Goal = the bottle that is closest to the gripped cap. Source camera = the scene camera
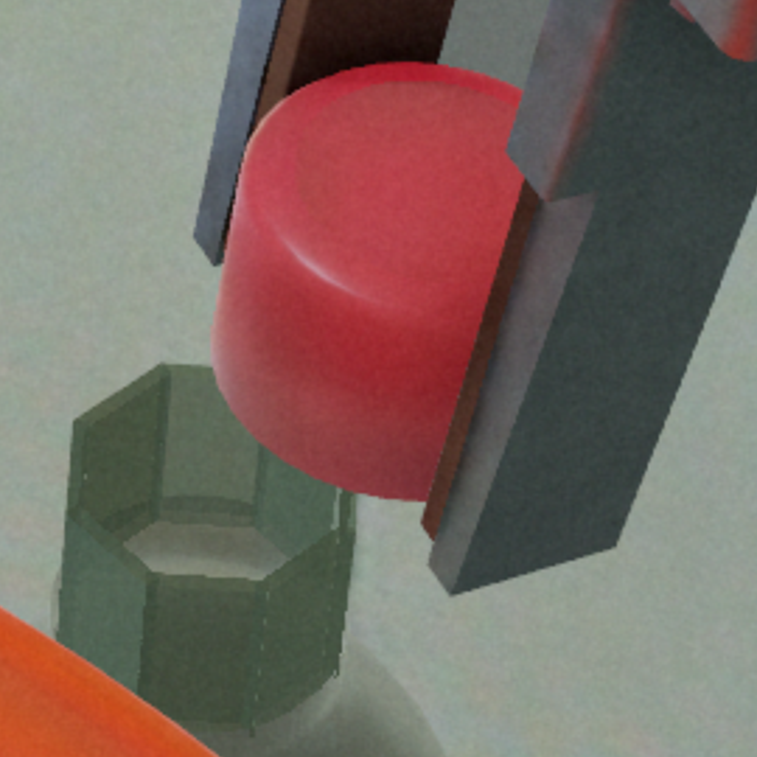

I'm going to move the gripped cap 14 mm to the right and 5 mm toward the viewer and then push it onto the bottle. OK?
No. That move goes the wrong way. Tilt the gripped cap's upper end 4° to the left and 4° toward the viewer, pivoting on its lower end. Move the gripped cap 14 mm to the left and 5 mm toward the viewer. Then guide it straight on.
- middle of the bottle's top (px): [213, 476]
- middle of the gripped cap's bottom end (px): [394, 377]
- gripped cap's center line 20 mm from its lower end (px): [431, 206]
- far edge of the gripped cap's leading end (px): [405, 251]
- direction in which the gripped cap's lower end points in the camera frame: [-0.16, 0.74, 0.65]
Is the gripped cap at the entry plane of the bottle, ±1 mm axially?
no
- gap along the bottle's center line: 9 mm
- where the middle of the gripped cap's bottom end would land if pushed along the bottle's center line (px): [384, 450]
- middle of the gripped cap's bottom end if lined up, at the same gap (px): [220, 403]
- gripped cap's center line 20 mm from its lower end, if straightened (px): [415, 215]
